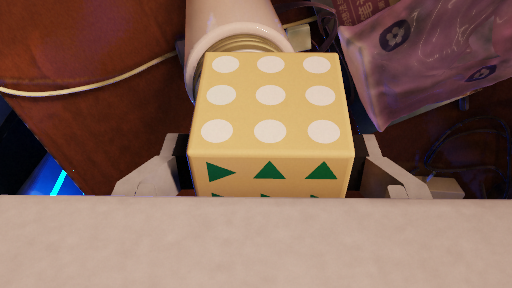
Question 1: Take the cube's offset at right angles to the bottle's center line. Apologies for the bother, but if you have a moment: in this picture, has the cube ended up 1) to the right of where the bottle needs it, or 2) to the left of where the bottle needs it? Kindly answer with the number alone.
1
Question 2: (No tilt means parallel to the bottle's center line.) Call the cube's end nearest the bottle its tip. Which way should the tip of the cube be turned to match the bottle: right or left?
Left
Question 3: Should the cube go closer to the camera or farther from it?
Farther
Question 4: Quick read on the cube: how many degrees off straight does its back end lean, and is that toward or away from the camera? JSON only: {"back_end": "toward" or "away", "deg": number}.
{"back_end": "away", "deg": 10}
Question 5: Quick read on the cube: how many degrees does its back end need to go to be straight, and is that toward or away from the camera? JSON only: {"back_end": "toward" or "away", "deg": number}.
{"back_end": "toward", "deg": 10}
